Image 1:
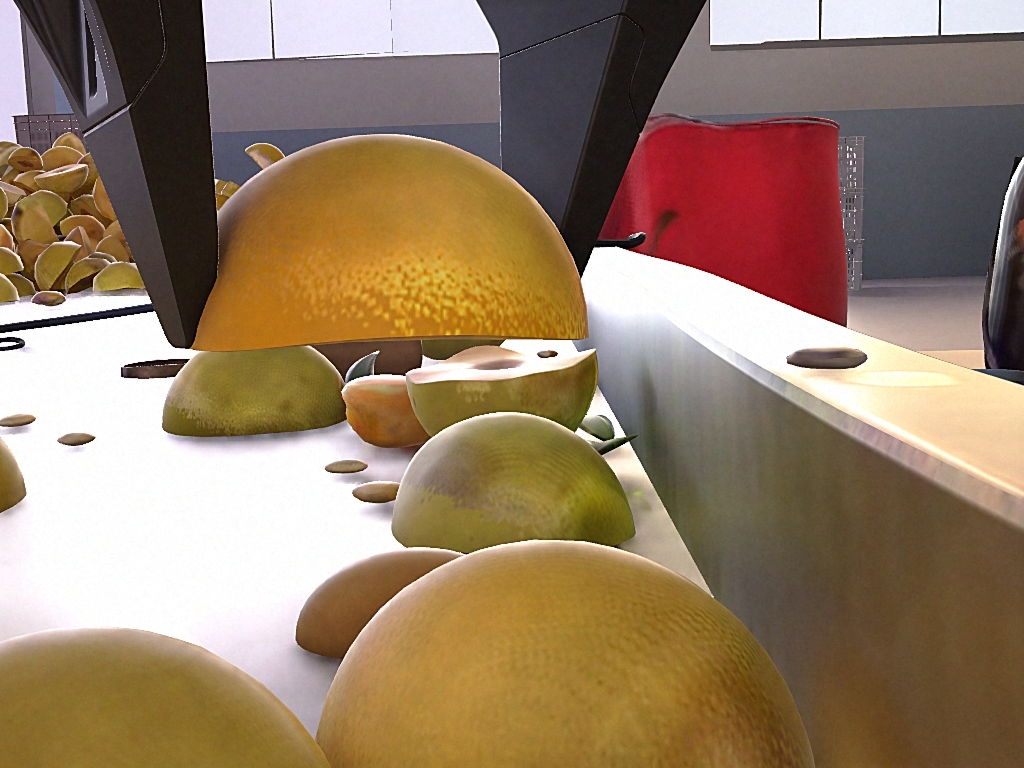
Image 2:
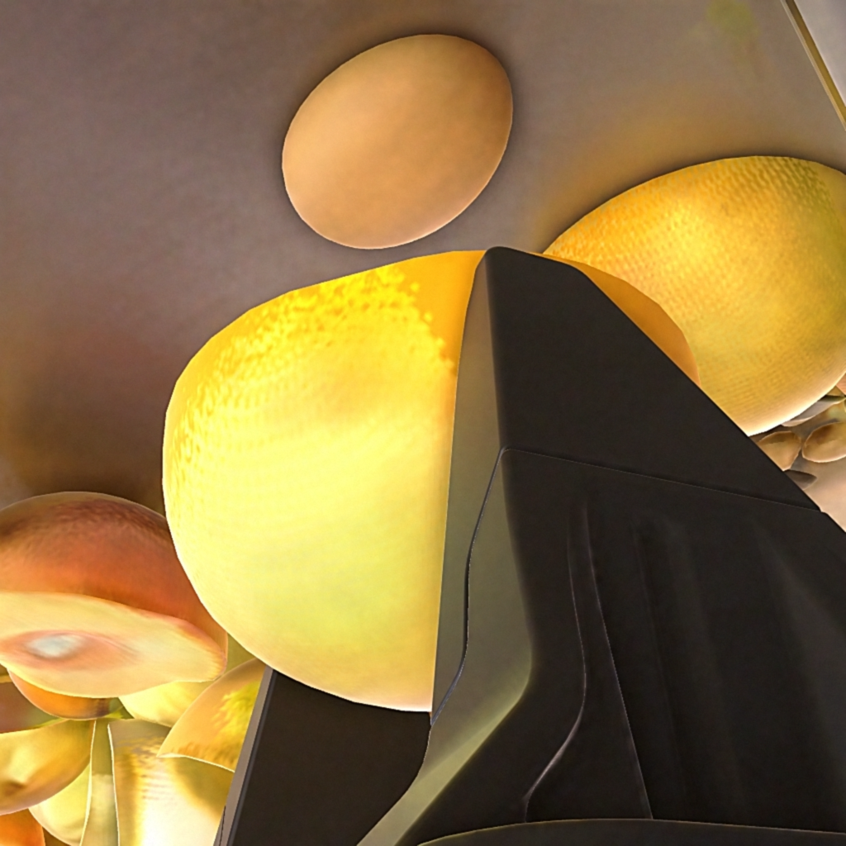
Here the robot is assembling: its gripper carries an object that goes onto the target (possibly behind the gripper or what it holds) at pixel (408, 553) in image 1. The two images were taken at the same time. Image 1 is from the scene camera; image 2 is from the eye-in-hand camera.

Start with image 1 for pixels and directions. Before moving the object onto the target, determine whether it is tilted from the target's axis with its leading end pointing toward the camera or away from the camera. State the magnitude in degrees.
4° toward
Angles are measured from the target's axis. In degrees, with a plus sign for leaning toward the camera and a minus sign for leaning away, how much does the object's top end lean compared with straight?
-4°
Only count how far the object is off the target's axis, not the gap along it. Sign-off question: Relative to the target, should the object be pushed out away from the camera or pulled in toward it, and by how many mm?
Out away from the camera, 4 mm
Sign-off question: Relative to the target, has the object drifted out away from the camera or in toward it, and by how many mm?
In toward the camera, 4 mm
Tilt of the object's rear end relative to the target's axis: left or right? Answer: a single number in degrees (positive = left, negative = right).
-2
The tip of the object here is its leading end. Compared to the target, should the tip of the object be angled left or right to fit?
Right.
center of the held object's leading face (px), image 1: (385, 343)
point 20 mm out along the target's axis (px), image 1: (402, 437)
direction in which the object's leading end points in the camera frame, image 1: [0.01, 1.00, 0.08]
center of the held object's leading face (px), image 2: (434, 435)
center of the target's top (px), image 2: (403, 203)
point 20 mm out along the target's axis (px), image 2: (415, 314)
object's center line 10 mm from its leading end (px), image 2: (441, 503)
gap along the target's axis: 36 mm
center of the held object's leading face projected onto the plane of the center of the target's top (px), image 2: (410, 224)
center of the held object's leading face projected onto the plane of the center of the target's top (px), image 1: (396, 560)
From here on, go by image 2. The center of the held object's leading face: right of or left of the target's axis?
right
